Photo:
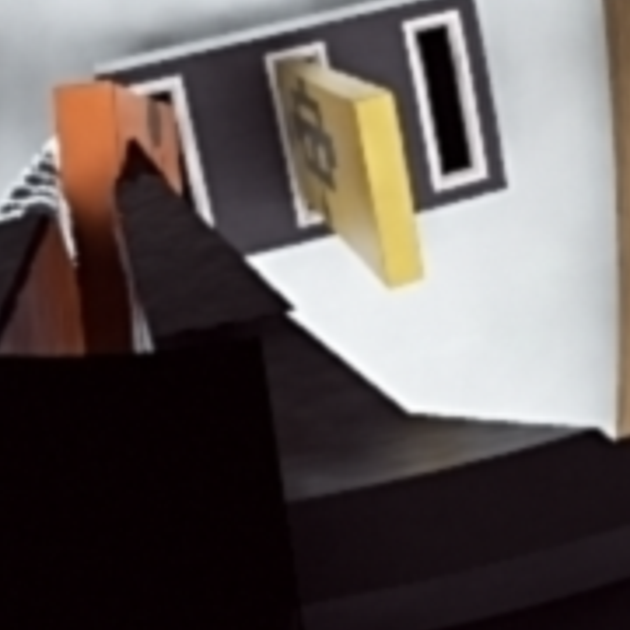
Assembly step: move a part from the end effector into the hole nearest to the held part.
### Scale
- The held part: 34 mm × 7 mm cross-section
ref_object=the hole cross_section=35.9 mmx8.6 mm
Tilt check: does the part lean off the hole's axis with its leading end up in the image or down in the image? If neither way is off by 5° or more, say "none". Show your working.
Leading end at (163, 190)
50 mm back along its center line: (136, 208)
If it were straight, that would be at (183, 256)
The difference has a component of 47.1 px up in the image
At about 6.32 px/mm, that's 47.1 / 6.32 = 7.5 mm
Its rear end leans asin(7.5 / 50) = 9° that way, so its leading end points down in the image
Answer: down
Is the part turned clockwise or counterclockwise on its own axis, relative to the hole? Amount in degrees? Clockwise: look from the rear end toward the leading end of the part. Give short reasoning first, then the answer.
Across its leading end, its midline runs from (157, 107) to (170, 274)
Matched to the hole, that would run from (146, 108) to (181, 272)
So it's rolled about 7° clockwise
Answer: 7° clockwise
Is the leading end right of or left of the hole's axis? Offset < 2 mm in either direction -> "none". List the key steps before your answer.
Leading end at (163, 190), hole at (169, 169)
Gap along the axis ≈ 28.9 mm
Pushed straight in, it lands at (156, 165)
Its miss has a component of 13.5 px left
Scale that way ≈ 4.34 px/mm
Offset = 13.5 / 4.34 = 3.1 mm
Answer: left
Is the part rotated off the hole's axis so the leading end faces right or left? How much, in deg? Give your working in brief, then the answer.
Leading end at (163, 190)
50 mm back along its center line: (136, 208)
If it were straight, that would be at (183, 256)
The difference has a component of 47.3 px left
At about 6.54 px/mm, that's 47.3 / 6.54 = 7.2 mm
Its rear end leans asin(7.2 / 50) = 8° that way, so its leading end points right
Answer: 8° right
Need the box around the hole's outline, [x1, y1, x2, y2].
[129, 84, 208, 251]
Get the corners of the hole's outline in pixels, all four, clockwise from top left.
(129, 94), (174, 84), (208, 241), (164, 251)
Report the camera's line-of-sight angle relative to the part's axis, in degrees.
6
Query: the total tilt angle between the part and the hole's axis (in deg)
12
